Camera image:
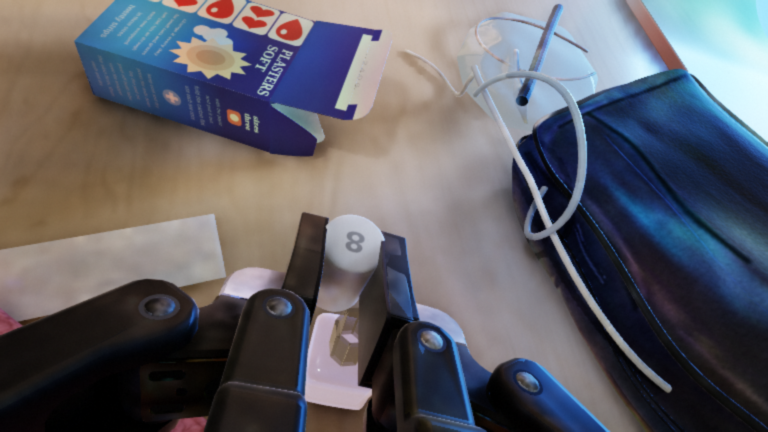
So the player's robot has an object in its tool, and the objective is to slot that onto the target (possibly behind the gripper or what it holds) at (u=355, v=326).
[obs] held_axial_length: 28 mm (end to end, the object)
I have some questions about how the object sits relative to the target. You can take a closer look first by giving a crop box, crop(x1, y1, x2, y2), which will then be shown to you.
crop(240, 240, 420, 420)
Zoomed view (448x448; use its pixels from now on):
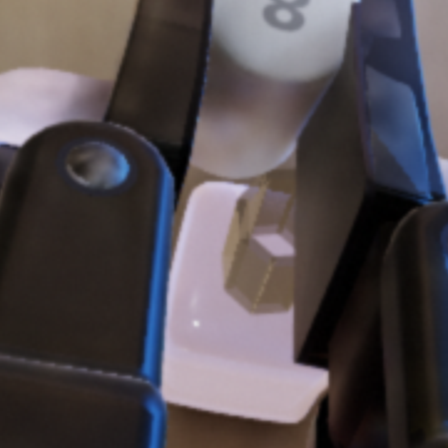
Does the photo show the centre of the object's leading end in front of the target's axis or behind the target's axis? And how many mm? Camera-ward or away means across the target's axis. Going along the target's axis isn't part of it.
7.4 mm behind
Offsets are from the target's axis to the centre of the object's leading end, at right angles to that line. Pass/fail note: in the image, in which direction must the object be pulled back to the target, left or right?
Right
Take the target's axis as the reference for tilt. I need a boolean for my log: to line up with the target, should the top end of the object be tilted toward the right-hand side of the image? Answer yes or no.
no
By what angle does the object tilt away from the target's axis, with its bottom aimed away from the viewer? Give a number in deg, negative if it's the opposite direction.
-2
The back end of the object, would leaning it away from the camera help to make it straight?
No
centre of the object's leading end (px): (233, 109)
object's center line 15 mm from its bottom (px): (259, 57)
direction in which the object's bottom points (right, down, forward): [-0.29, 0.52, 0.81]
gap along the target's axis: 10.6 mm
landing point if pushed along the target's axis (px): (226, 141)
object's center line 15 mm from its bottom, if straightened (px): (244, 57)
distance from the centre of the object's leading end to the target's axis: 12.7 mm
